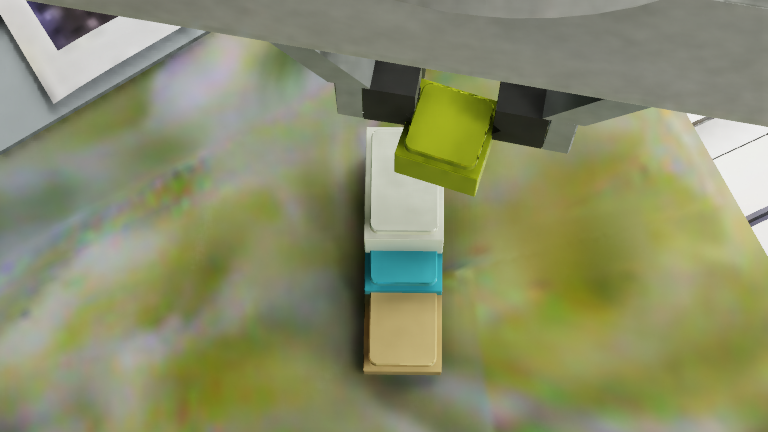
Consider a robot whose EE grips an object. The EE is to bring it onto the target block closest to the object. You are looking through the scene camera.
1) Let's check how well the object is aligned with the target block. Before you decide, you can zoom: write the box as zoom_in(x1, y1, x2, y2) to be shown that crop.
zoom_in(340, 50, 570, 280)
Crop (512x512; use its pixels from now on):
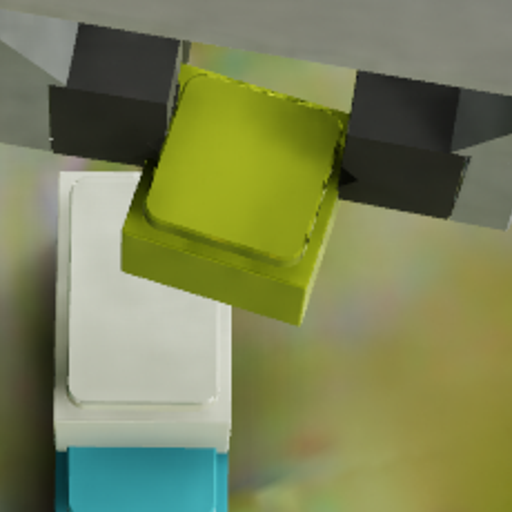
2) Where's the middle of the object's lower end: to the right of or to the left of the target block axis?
right
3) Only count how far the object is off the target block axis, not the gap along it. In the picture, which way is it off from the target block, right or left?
right
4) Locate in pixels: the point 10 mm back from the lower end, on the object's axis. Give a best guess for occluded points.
(242, 172)
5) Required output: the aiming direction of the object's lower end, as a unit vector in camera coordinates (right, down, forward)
[0.00, 0.31, 0.95]
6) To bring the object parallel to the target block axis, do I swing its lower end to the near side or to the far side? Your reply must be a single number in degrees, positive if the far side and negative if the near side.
0
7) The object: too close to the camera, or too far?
Too far
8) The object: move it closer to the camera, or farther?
Closer
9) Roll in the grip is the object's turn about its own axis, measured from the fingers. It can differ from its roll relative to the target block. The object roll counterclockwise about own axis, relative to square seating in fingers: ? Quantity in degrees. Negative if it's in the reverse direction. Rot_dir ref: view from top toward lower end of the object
-8
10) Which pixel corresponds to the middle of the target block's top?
(143, 288)
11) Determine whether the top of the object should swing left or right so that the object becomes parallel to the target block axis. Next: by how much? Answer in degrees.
0 deg
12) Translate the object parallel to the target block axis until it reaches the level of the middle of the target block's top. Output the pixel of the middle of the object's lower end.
(232, 280)
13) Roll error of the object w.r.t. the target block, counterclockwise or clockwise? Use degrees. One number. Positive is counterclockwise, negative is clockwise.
-17
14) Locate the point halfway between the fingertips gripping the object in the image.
(264, 111)
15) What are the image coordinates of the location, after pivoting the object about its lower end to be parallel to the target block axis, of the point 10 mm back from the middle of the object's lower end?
(241, 172)
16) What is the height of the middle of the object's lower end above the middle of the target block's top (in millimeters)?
16.4
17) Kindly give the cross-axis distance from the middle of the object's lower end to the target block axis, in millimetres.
7.9
